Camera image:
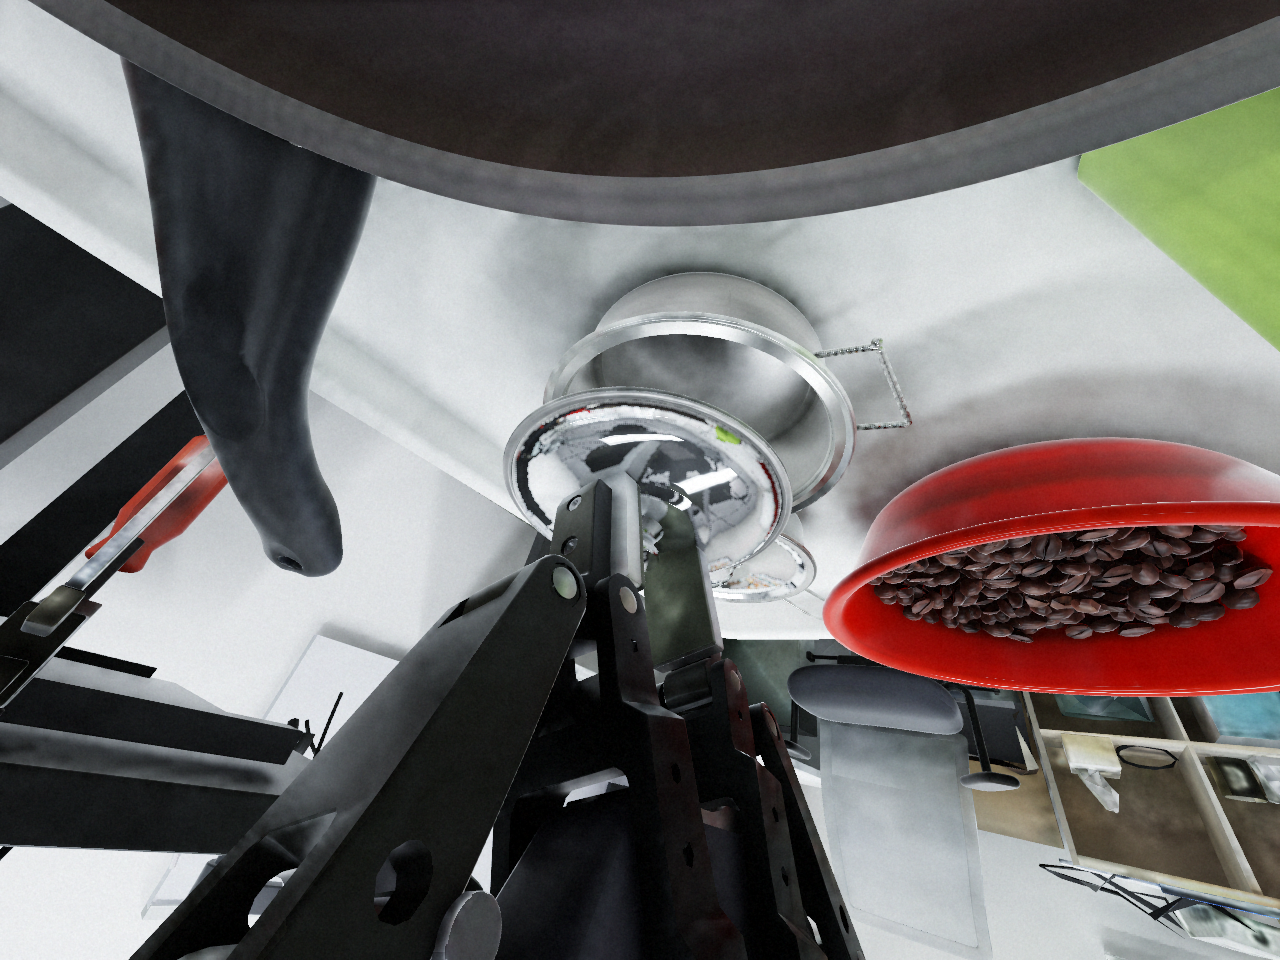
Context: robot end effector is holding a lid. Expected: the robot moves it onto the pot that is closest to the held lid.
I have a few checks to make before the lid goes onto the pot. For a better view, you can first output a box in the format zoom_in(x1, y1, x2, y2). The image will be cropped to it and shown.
zoom_in(510, 140, 1080, 710)
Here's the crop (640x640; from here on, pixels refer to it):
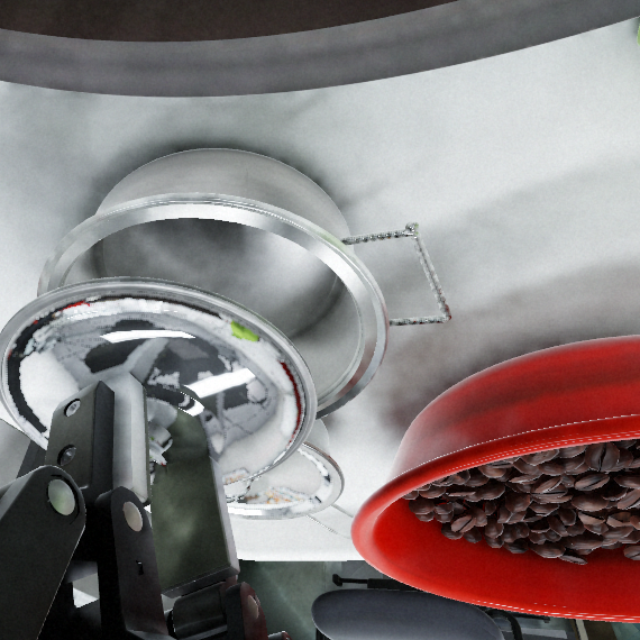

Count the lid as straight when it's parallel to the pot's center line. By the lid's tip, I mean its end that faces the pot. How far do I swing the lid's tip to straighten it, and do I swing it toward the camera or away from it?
5.8°, toward the camera

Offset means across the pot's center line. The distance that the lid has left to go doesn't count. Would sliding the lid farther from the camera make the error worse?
Yes

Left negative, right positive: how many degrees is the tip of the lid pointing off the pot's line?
-2.7°
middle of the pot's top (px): (200, 347)
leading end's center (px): (149, 405)
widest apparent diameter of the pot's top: 356 px
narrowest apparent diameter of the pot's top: 234 px
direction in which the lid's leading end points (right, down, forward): [0.15, -0.75, 0.64]
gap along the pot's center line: 16.9 mm
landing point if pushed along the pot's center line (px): (160, 361)
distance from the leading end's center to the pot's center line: 15.7 mm
